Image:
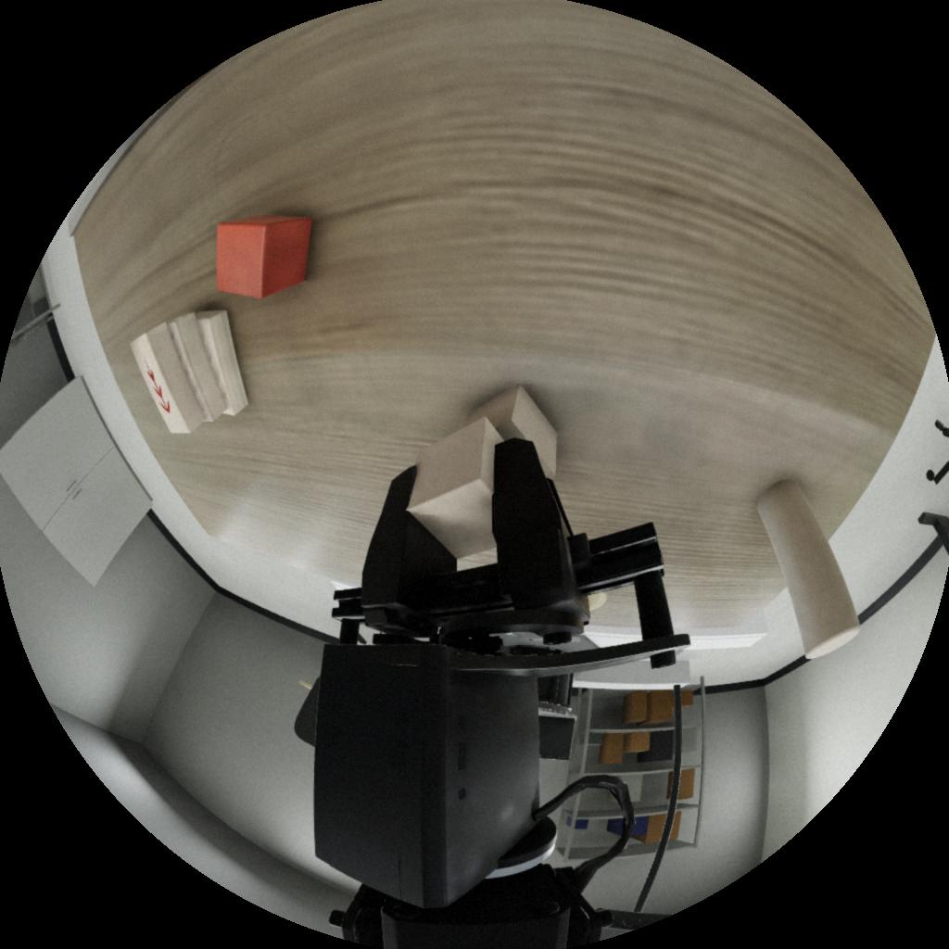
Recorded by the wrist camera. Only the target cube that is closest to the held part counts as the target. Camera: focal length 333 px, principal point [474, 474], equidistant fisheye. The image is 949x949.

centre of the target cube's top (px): [502, 464]
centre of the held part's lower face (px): [473, 461]
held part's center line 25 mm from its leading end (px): [467, 516]
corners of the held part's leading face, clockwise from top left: [417, 451], [485, 415], [528, 472], [464, 498]
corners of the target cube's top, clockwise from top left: [449, 454], [511, 419], [556, 476], [495, 501]
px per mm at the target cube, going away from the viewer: 2.1
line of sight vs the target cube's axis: 41°
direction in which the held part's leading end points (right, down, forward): [0.07, -0.69, 0.72]
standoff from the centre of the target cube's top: 4.9 mm
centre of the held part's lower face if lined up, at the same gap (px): [500, 473]
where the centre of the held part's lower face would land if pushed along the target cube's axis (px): [476, 453]
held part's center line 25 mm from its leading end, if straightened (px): [456, 513]
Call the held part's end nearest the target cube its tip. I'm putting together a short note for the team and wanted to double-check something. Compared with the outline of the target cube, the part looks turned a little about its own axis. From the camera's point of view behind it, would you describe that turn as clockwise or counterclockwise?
Clockwise
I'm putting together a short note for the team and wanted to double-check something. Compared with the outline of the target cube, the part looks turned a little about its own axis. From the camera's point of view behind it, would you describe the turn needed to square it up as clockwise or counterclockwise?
Counterclockwise
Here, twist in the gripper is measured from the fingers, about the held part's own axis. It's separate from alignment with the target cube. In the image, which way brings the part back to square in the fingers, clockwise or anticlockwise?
clockwise
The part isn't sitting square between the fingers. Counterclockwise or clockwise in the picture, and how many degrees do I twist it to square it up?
Clockwise, 6°
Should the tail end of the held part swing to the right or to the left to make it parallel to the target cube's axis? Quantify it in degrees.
left, 8°
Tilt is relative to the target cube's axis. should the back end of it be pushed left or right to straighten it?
left
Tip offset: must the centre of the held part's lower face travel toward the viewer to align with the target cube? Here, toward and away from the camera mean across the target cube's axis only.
no
